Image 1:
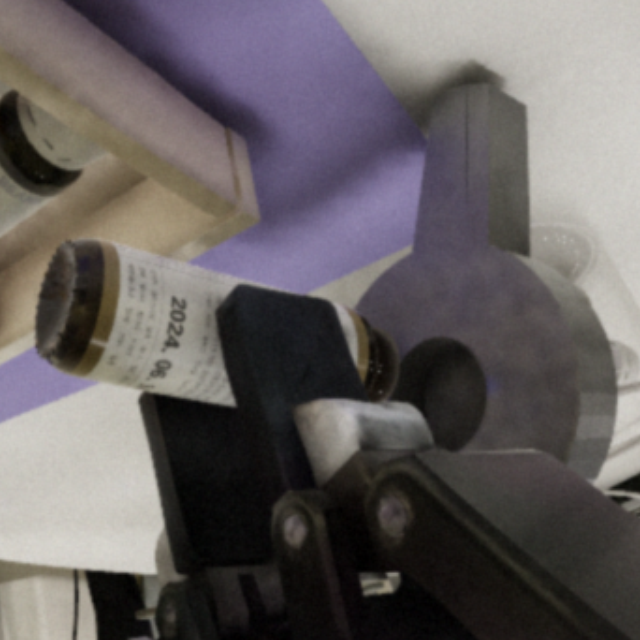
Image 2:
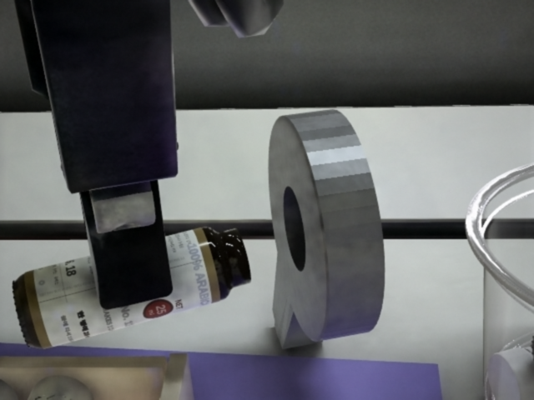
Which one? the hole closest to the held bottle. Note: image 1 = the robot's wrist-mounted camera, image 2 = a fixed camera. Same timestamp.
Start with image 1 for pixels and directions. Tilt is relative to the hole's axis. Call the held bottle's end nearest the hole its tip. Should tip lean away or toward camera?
away
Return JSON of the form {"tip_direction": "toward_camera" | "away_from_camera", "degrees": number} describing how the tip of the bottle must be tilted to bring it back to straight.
{"tip_direction": "away_from_camera", "degrees": 5}
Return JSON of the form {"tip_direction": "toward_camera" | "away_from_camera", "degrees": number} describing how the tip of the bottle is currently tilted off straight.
{"tip_direction": "toward_camera", "degrees": 5}
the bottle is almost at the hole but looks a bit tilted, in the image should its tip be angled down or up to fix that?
its tip should be angled up.
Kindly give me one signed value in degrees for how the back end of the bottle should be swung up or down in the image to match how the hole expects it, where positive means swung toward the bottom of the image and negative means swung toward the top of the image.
+2°
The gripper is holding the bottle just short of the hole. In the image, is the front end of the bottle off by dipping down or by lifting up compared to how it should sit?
down
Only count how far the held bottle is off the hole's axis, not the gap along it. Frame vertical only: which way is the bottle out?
Toward the top
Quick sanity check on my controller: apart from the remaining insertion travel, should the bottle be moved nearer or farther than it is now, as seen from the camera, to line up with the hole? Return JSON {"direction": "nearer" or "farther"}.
{"direction": "nearer"}
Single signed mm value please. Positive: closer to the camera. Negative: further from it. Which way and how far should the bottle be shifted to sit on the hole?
4.4
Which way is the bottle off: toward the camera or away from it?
Away from the camera, 4.4 mm.
